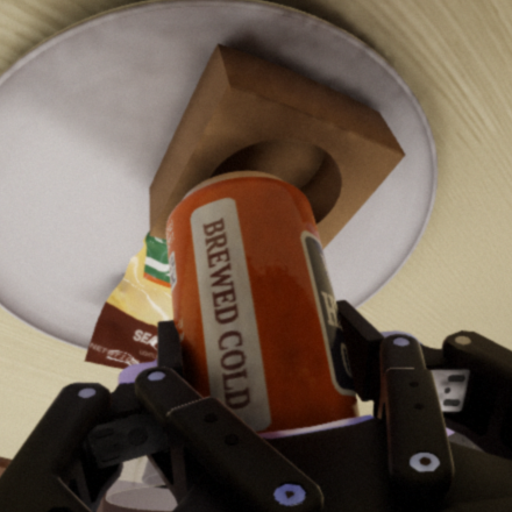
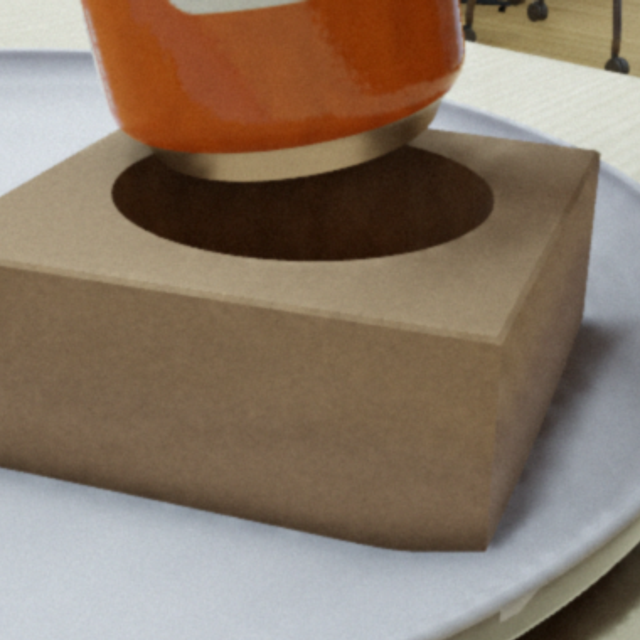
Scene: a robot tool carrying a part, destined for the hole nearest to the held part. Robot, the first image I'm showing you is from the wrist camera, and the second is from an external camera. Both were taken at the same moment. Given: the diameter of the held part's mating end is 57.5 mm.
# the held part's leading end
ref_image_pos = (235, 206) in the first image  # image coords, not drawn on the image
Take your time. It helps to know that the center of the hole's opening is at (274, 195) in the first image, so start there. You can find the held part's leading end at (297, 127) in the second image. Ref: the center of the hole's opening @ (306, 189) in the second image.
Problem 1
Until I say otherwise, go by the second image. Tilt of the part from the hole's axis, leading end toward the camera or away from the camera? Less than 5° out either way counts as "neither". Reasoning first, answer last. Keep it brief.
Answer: Leading end at (297, 127)
10 mm back along its center line: (286, 67)
If it were straight, that would be at (297, 66)
The difference has a component of 0.8 px toward the camera
At about 1.6 px/mm, that's 0.8 / 1.6 = 0.5 mm
Its back end leans asin(0.5 / 10) = 3° that way, so its leading end points away from the camera
Answer: neither

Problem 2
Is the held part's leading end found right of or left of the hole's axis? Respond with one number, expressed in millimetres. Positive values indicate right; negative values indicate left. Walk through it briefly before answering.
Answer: Leading end at (297, 127), hole at (306, 189)
Gap along the axis ≈ 4.8 mm
Pushed straight in, it lands at (297, 155)
Its miss has a component of 8.9 px left
Scale that way ≈ 6.3 px/mm
Offset = 8.9 / 6.3 = 1.4 mm
Answer: -1.4

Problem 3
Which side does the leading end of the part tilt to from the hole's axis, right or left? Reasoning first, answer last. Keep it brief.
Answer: Leading end at (297, 127)
10 mm back along its center line: (286, 67)
If it were straight, that would be at (297, 66)
The difference has a component of 10.8 px left
At about 6.32 px/mm, that's 10.8 / 6.32 = 1.7 mm
Its back end leans asin(1.7 / 10) = 10° that way, so its leading end points right
Answer: right

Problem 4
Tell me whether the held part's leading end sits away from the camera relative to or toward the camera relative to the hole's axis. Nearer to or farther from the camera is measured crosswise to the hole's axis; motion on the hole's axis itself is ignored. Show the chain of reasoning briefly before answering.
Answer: The second image: leading end at (297, 127), hole at (306, 189)
The first image: leading end at (235, 206), hole at (274, 195)
Let g be the gap along the axis, d the offset away from the second image's camera, and s the offset to the right in the second image
s ≈ -1.4 mm
In the second image it looks 10.0 mm out along the axis: 0.94 g + 0.33 d = 10.0
In the first image it looks -15.9 mm across the axis (right is positive): -0.94 d + 0.35 s = -15.9
Solving: g = 4.9 mm, d = 16.4 mm
Answer: away
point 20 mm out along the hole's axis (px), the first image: (283, 231)
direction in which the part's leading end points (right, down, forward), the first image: [-0.08, -0.86, 0.51]
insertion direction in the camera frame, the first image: [-0.03, -0.76, 0.65]
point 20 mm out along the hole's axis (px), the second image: (306, 59)
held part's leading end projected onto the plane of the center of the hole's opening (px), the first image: (234, 198)
